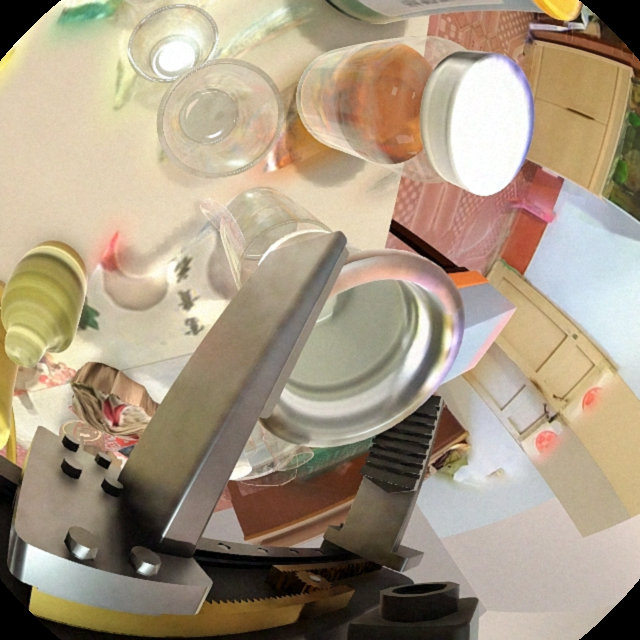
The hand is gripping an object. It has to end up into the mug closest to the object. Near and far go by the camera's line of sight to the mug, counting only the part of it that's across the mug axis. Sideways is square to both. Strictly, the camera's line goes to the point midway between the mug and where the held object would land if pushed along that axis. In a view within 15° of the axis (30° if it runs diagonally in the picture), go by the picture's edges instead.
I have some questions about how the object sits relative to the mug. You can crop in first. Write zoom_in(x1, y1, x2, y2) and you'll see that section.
zoom_in(140, 120, 500, 480)
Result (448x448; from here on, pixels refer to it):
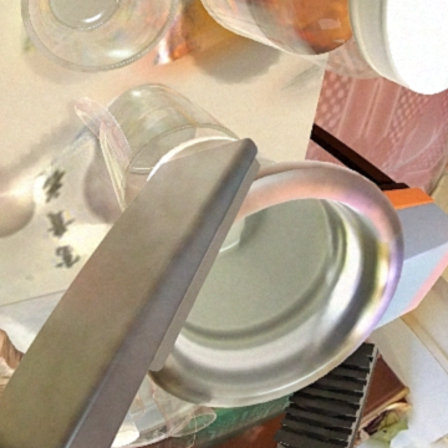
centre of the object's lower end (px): [208, 200]
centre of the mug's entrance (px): [189, 189]
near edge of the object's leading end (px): [172, 147]
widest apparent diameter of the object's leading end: 132 px
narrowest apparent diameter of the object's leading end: 116 px
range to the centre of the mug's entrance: 18.4 cm
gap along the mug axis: 36 mm
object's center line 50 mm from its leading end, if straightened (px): [271, 287]
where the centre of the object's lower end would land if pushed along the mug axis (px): [178, 159]
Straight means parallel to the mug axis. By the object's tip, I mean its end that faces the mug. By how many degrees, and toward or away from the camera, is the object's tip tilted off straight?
14 degrees, away from the camera.
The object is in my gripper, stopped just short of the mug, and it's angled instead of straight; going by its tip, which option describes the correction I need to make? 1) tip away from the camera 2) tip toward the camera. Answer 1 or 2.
2
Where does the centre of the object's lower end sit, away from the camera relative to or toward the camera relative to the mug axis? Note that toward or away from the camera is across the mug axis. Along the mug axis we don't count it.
toward
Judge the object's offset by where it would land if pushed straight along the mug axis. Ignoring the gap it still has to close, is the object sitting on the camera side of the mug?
Yes
